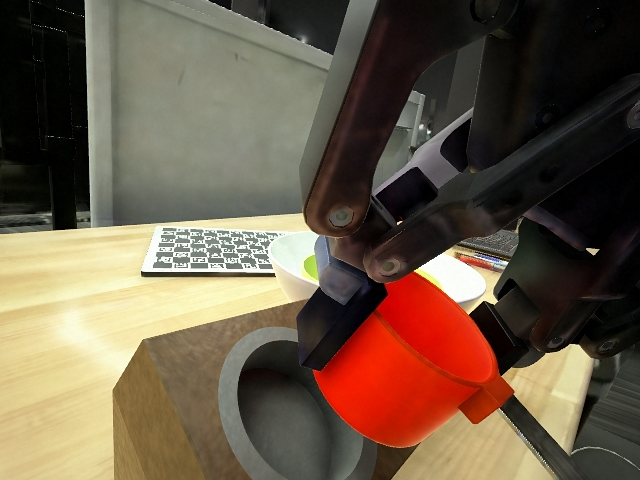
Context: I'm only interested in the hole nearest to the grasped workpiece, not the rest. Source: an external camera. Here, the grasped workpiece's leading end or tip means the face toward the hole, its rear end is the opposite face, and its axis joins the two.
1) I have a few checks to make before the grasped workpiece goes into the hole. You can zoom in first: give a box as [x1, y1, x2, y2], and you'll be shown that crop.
[180, 170, 490, 480]
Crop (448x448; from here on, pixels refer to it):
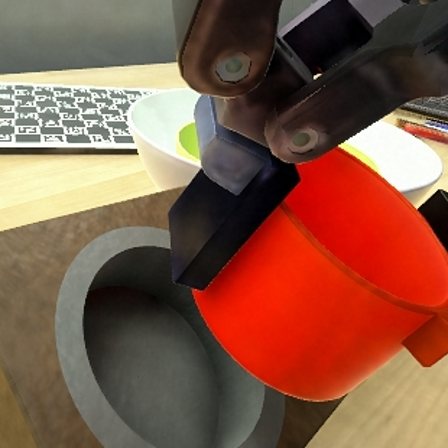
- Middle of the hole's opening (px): [180, 337]
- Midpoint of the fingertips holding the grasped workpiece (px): [277, 291]
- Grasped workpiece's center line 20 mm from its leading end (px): [318, 251]
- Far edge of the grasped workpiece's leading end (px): [308, 267]
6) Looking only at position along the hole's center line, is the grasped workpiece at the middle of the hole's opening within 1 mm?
No
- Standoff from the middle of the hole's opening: 20.0 mm
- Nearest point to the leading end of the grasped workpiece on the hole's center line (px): [226, 295]
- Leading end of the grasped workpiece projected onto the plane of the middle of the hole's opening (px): [224, 342]
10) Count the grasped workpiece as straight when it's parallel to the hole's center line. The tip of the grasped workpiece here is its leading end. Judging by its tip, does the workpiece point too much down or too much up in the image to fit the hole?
down
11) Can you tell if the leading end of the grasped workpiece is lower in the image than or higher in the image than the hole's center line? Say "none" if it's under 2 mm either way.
Lower
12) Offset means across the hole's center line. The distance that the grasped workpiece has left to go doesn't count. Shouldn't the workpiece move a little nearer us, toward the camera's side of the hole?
Yes
